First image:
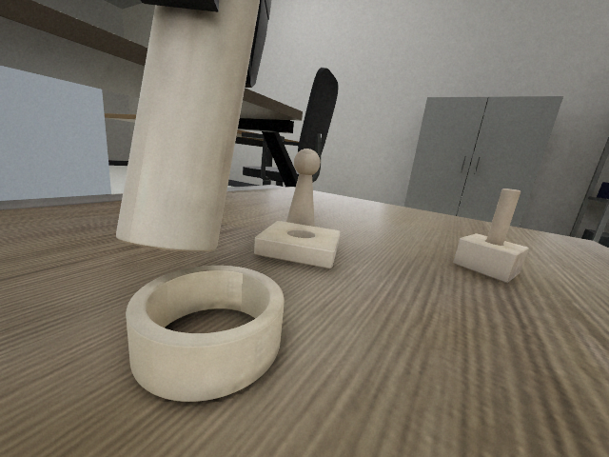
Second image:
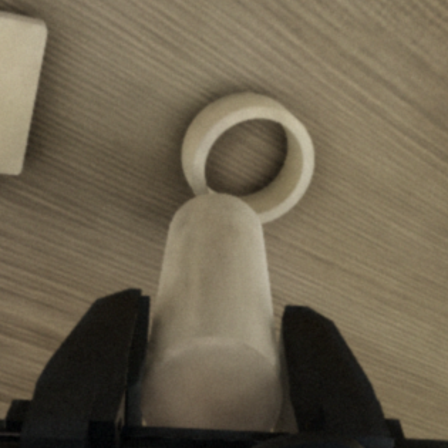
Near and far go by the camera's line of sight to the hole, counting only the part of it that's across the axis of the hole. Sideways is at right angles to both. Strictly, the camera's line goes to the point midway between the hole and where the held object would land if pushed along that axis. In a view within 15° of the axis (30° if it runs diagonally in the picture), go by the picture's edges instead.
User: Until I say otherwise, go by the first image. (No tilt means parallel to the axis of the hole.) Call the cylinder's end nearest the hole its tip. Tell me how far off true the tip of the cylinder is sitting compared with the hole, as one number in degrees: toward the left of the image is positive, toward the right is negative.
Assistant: 10°
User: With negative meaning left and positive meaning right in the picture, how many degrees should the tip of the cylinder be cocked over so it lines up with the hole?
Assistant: 10°
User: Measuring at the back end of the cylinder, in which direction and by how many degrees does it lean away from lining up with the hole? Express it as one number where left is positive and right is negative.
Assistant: -10°
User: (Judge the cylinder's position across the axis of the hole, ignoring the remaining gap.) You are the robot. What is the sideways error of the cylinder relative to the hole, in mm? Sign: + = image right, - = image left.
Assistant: -11.8 mm
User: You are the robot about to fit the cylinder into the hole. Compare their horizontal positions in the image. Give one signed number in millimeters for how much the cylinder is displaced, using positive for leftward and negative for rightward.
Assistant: +11.8 mm
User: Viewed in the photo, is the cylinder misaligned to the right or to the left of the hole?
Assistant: Left
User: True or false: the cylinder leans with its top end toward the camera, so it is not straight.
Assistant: False
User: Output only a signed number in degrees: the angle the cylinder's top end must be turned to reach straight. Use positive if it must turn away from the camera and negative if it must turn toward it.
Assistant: -12
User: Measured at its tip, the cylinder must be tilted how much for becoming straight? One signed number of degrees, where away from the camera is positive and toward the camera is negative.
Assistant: +12°
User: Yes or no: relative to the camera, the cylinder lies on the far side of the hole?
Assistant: Yes
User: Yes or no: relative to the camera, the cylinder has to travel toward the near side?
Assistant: Yes
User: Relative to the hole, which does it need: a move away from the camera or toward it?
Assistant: toward
